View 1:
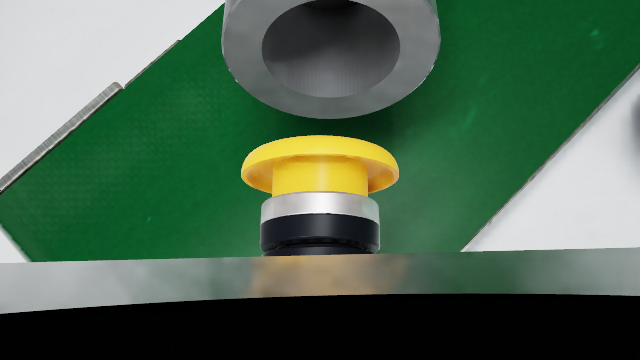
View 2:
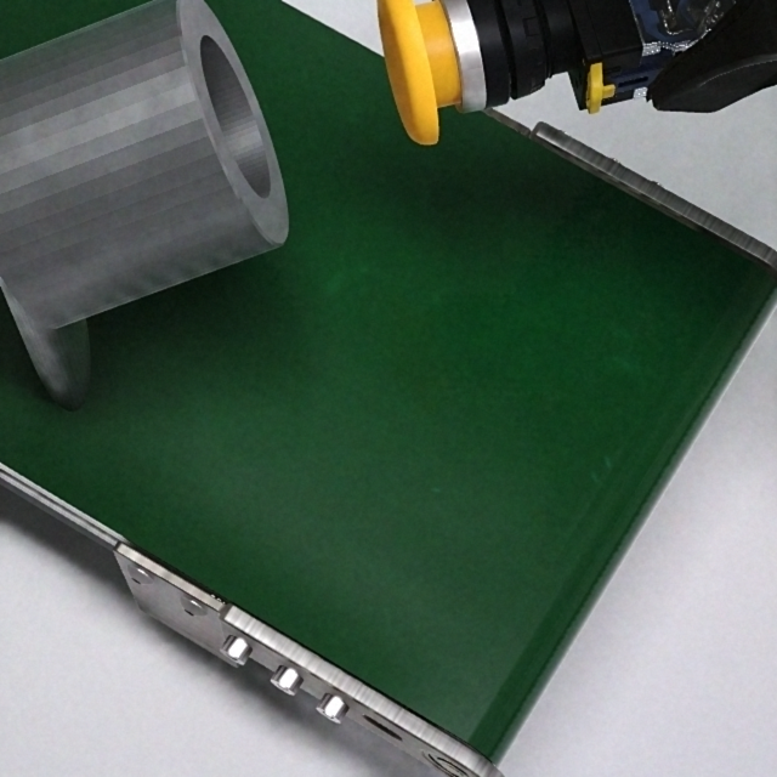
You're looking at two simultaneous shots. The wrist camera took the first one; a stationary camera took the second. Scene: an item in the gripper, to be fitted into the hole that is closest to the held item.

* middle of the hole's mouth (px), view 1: [330, 52]
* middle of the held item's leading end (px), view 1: [319, 156]
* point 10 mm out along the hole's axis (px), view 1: [331, 79]
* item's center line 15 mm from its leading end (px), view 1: [319, 216]
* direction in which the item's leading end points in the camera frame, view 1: [0.00, -0.96, 0.30]
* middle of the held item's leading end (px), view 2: [391, 65]
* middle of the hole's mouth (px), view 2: [235, 117]
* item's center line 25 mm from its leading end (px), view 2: [502, 39]
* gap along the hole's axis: 37.6 mm
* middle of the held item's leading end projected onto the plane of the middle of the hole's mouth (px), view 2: [234, 124]
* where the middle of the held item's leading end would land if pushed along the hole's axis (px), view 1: [319, 44]

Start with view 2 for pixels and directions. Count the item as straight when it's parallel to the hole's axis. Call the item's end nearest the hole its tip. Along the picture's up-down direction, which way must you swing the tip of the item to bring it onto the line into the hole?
Downward

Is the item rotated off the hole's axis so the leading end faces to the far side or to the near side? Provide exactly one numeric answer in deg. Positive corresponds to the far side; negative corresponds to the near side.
-14

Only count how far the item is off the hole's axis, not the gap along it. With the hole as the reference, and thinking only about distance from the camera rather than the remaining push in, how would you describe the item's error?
Closer to the camera than the target

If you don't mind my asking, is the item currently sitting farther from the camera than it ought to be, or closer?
closer
